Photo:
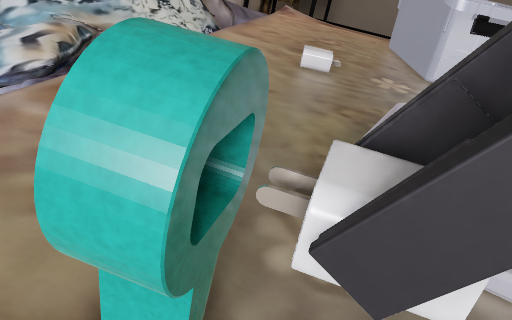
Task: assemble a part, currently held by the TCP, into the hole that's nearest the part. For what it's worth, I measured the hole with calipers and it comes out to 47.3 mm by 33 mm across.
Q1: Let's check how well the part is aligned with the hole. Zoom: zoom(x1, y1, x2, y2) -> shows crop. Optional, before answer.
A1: zoom(120, 0, 430, 310)
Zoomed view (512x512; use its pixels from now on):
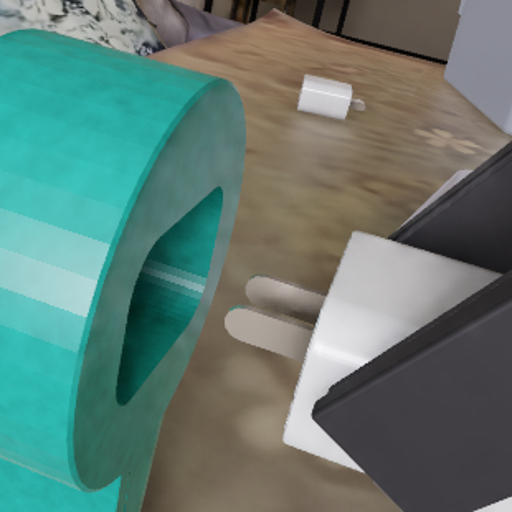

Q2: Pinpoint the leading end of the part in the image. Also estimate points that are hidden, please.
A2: (236, 300)

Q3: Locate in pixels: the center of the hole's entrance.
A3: (175, 288)

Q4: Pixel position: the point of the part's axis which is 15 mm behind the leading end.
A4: (316, 326)

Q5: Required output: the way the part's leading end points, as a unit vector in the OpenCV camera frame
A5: [-0.93, -0.30, 0.19]

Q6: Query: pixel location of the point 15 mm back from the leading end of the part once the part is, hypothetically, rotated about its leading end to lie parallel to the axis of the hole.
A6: (316, 327)

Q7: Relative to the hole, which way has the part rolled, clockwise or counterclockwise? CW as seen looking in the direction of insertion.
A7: Counterclockwise

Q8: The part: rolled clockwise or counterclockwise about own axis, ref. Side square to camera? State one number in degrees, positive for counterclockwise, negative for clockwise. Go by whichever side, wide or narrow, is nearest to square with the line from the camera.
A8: +31

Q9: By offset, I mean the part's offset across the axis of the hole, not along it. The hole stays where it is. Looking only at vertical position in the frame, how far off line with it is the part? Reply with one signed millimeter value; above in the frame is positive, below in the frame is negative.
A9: +2 mm

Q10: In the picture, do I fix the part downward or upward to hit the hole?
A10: Fix it downward in the picture.

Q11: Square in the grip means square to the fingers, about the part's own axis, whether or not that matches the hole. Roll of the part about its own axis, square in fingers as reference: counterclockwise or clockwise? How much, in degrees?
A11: Clockwise, 1°

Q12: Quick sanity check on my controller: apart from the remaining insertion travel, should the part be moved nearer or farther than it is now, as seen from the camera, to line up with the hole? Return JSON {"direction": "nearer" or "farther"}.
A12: {"direction": "farther"}

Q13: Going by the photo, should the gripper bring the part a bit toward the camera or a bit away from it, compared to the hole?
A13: A bit away from the camera, 5 mm.

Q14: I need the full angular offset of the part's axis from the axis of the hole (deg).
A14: 0°
